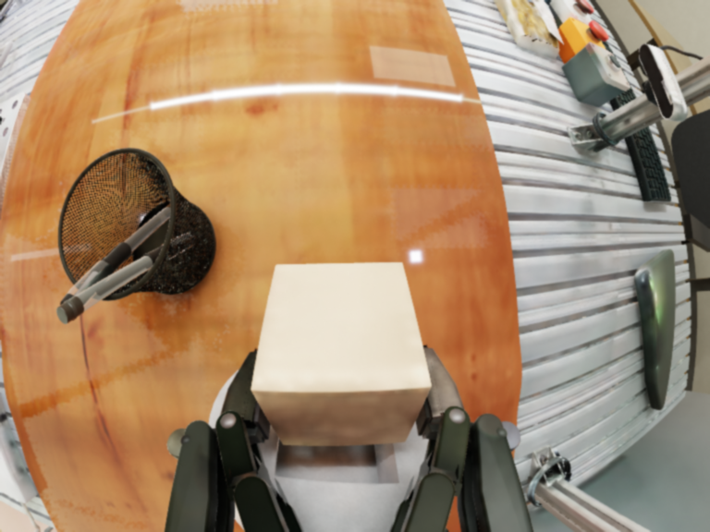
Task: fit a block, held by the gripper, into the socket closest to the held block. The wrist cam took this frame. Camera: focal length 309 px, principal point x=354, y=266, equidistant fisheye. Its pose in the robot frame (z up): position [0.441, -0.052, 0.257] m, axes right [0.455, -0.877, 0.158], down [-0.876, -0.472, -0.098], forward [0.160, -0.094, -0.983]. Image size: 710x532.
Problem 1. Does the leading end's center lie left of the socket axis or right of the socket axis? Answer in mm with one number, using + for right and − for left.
-3.8
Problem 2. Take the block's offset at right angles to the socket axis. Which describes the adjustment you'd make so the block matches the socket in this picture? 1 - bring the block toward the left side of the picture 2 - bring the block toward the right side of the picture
2
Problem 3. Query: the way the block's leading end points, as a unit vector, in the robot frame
[-0.58, -0.41, -0.70]
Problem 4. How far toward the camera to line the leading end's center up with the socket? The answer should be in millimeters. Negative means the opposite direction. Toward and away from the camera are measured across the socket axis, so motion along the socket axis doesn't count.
12.3
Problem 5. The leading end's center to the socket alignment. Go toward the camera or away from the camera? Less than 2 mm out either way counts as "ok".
Toward
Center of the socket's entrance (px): x=337, y=427
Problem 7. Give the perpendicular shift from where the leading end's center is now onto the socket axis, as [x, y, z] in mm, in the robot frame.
[-6.5, -2.7, 10.8]
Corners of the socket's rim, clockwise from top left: x=286, y=376, x=384, y=387, x=399, y=483, x=273, y=475
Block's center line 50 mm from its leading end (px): x=340, y=330
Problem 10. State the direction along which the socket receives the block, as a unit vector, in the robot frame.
[-0.80, -0.26, -0.55]
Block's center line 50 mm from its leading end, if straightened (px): x=365, y=313
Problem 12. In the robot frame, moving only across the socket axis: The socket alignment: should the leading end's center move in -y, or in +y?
-y
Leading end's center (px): x=342, y=388
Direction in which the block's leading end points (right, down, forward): [-0.01, 0.77, 0.64]
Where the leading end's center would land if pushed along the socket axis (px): x=336, y=409
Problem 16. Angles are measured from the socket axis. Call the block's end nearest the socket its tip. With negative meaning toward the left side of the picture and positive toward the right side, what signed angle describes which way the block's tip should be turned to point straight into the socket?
-8.5°
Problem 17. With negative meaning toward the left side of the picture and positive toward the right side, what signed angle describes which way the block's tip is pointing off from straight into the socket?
+8.5°
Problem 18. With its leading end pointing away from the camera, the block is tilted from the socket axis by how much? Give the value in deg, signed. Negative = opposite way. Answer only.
15.5
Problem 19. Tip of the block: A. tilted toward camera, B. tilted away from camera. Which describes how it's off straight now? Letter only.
B
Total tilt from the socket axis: 17.6 degrees
